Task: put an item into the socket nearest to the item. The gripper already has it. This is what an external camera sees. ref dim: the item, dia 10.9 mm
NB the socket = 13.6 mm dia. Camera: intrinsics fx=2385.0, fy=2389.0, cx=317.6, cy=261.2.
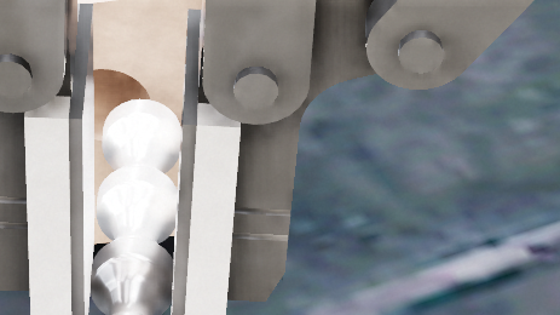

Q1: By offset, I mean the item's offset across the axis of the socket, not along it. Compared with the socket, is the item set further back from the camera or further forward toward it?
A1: Further forward
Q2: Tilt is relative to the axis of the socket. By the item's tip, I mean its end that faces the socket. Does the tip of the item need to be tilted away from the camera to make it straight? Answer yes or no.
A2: no
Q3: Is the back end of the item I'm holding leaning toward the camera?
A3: Yes.
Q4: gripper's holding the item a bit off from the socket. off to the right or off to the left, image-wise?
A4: to the right
